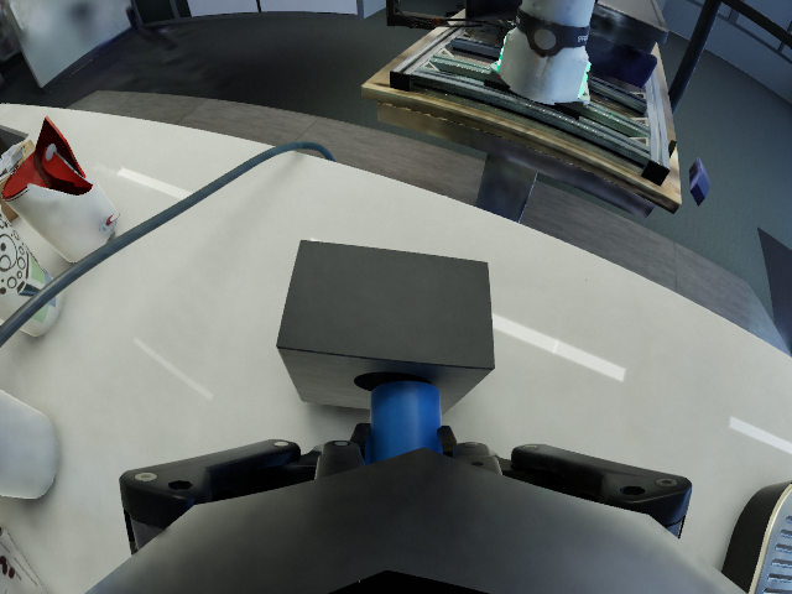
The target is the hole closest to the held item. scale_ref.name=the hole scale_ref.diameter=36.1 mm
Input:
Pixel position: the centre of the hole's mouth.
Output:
(392, 384)
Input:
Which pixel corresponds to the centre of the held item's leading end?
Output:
(405, 393)
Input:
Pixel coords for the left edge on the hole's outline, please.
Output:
(353, 381)
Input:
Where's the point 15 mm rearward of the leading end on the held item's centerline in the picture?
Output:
(405, 424)
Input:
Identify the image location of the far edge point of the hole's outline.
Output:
(392, 394)
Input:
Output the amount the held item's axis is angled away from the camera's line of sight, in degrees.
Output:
69
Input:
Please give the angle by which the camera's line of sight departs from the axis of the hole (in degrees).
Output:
73
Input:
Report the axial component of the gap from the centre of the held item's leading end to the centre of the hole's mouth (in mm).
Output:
4.5
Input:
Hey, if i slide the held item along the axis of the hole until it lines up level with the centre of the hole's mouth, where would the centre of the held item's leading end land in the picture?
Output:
(405, 384)
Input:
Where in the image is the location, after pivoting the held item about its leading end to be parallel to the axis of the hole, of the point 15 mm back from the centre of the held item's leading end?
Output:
(403, 425)
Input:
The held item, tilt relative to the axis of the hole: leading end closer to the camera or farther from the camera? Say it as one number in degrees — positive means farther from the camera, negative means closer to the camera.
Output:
6
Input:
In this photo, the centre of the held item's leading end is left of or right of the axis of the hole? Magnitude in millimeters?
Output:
6.2 mm right
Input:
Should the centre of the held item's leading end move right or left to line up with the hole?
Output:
left
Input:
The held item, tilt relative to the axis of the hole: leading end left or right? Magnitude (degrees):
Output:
3 deg left
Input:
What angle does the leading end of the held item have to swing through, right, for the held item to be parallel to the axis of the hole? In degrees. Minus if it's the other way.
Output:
3
